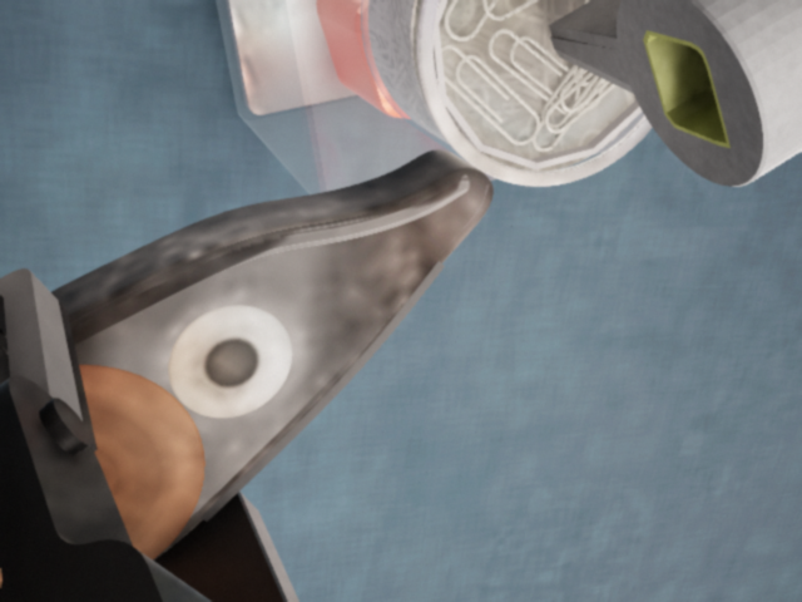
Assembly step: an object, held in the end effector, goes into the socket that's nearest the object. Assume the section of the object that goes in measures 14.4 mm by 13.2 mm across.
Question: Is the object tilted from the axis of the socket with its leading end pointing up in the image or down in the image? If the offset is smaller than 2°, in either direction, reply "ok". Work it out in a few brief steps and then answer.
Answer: Leading end at (474, 169)
50 mm back along its center line: (186, 377)
If it were straight, that would be at (168, 351)
The difference has a component of 31.5 px down in the image
At about 7.27 px/mm, that's 31.5 / 7.27 = 4.3 mm
Its rear end leans asin(4.3 / 50) = 5° that way, so its leading end points up in the image
Final answer: Up

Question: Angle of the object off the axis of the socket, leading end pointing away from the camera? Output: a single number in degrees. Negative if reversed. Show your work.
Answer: If it were straight, the object would be seen about 76° from end-on
It's seen about 76° from end-on
Its rear end leans 76 - 76 = 0°
Final answer: 0

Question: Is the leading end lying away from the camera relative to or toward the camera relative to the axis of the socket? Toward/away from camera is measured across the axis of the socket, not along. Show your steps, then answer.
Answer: Leading end at (474, 169), socket at (684, 88)
Gap along the axis ≈ 37.5 mm
Pushed straight in, it lands at (687, 42)
Its miss has a component of 25.5 px toward the camera
Scale that way ≈ 3.23 px/mm
Offset = 25.5 / 3.23 = 7.9 mm
Final answer: Toward
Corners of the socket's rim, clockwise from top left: (643, 33), (702, 50), (727, 145), (669, 122)
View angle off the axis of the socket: 63°
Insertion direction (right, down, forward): [0.85, -0.52, 0.11]
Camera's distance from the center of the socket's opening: 15.9 cm
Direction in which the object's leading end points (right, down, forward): [0.80, -0.59, 0.10]
